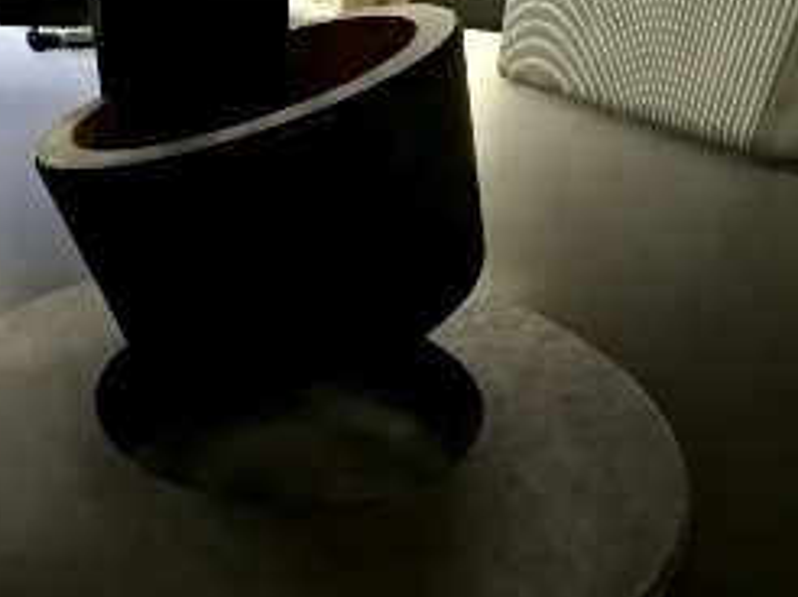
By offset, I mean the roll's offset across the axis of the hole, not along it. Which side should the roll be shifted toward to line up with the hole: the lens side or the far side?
the lens side
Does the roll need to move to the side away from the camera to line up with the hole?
No
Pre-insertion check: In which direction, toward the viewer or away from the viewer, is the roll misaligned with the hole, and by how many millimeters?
Away from the viewer, 9.9 mm
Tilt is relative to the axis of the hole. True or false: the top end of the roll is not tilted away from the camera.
True
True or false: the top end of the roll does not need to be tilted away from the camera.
False
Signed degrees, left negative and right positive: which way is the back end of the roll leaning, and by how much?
-18°
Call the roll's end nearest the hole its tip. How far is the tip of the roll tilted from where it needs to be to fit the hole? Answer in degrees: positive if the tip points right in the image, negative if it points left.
+18°
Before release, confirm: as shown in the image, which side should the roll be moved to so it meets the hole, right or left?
Left
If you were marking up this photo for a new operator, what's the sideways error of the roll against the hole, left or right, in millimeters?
Right, 0.7 mm
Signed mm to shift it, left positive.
0.7 mm
